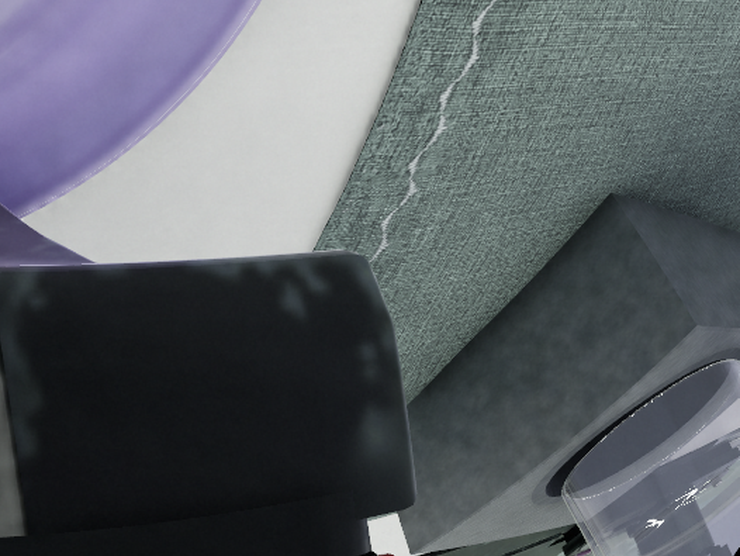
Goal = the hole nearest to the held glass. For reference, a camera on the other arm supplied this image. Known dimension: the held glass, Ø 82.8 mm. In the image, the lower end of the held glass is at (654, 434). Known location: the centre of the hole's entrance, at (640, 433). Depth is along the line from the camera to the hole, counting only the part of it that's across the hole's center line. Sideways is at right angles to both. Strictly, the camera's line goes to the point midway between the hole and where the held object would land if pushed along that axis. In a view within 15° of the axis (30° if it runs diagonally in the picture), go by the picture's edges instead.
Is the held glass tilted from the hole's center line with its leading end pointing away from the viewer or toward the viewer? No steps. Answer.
Away
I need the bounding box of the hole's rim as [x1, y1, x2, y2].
[545, 359, 730, 496]
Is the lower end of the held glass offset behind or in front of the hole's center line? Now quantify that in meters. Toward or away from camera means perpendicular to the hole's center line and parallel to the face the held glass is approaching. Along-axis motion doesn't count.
Can't tell exactly from this view: probably between 0.0040 m in front and 0.0070 m behind. A closer look or another angle would help.
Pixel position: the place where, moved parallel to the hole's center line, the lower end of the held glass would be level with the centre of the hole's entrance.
(651, 427)
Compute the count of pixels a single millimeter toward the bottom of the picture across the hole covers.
2.7
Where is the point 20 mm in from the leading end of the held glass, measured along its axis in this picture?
(676, 478)
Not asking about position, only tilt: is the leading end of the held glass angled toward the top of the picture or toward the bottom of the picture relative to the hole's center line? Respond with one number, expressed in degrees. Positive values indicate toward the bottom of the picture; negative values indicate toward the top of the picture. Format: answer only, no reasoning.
+1
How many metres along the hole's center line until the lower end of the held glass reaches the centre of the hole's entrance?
0.0034 m
